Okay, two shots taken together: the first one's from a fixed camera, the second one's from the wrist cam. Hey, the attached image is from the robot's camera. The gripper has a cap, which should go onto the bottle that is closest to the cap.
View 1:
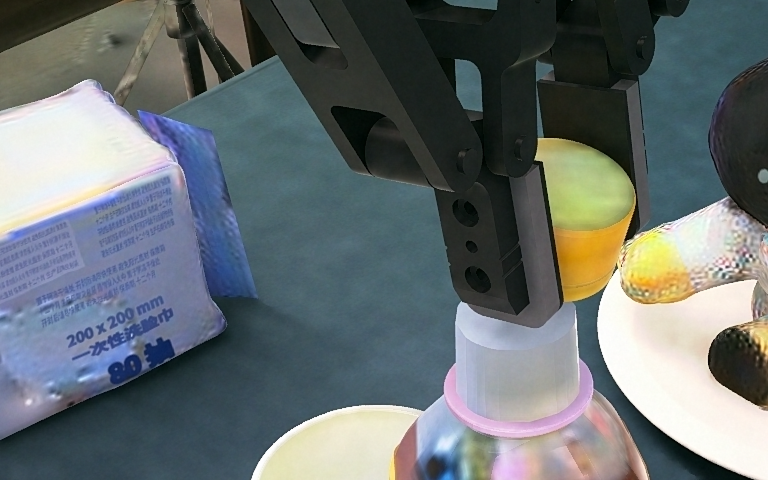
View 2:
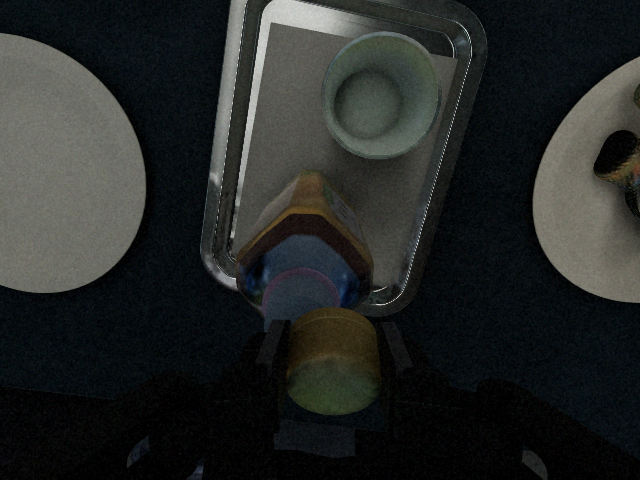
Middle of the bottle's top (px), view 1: (515, 314)
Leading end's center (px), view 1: (543, 251)
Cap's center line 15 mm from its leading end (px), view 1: (558, 202)
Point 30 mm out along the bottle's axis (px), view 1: (508, 198)
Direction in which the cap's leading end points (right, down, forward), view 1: [-0.14, 0.73, 0.67]
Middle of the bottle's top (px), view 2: (298, 327)
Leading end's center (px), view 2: (332, 339)
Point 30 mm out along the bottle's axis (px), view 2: (292, 373)
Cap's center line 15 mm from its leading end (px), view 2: (332, 372)
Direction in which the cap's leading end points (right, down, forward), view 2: [0.02, -0.55, 0.84]
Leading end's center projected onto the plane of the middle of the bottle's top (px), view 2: (332, 327)
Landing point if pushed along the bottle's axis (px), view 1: (545, 284)

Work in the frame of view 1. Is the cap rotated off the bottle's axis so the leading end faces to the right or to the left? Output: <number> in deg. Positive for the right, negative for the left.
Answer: -14

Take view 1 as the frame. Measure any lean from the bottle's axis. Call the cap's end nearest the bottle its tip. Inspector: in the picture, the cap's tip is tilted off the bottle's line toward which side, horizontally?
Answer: Left

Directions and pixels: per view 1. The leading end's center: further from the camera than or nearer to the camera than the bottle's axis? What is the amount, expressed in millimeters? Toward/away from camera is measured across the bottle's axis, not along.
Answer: 11.0 mm further

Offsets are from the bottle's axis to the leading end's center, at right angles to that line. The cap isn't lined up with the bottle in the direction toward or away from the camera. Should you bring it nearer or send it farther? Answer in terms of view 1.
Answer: Nearer

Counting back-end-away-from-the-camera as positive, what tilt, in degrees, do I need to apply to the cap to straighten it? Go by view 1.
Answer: 10 degrees

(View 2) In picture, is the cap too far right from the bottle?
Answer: Yes

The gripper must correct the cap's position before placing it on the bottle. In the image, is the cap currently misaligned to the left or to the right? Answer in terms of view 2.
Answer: To the right

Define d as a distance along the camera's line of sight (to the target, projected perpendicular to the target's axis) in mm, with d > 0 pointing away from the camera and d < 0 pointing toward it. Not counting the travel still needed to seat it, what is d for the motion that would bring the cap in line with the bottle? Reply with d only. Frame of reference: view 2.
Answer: 1.0

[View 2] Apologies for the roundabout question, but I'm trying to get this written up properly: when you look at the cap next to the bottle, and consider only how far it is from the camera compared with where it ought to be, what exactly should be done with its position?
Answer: Move it farther from the camera
